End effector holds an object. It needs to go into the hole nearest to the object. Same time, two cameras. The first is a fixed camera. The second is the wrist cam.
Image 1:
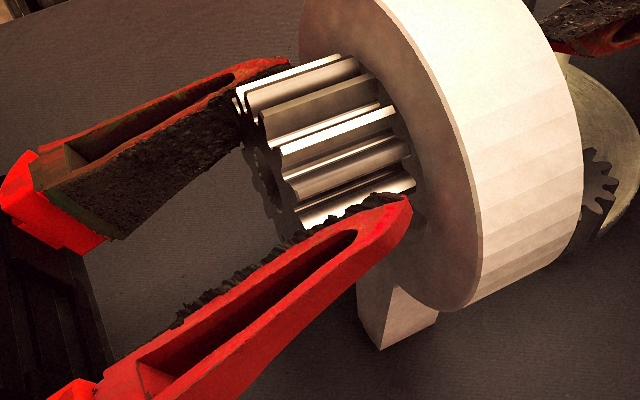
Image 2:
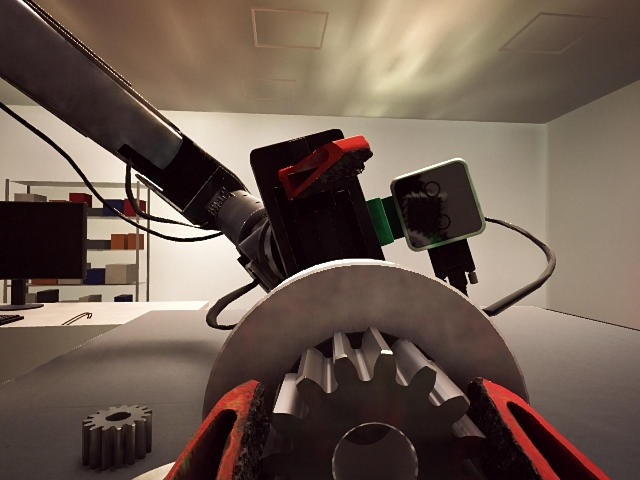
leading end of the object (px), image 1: (367, 141)
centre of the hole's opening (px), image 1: (371, 154)
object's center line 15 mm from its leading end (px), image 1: (309, 164)
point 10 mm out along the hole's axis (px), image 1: (334, 169)
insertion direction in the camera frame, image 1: [0.89, -0.38, 0.25]
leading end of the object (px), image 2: (362, 413)
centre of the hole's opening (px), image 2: (366, 427)
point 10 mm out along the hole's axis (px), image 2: (370, 446)
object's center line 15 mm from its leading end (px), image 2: (369, 440)
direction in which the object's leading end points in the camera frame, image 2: [0.02, 0.03, 1.00]
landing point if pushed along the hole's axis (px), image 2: (362, 411)
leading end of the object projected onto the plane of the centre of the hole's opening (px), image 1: (370, 140)

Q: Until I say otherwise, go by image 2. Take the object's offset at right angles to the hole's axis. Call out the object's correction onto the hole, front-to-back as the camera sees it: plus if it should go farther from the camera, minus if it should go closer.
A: +3.9 mm

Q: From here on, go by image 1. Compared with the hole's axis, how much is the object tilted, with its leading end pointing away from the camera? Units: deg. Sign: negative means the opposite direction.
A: 1

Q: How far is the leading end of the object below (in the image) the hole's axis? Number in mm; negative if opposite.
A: -3.1

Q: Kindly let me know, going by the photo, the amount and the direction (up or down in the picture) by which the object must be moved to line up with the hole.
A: Down, 3.1 mm
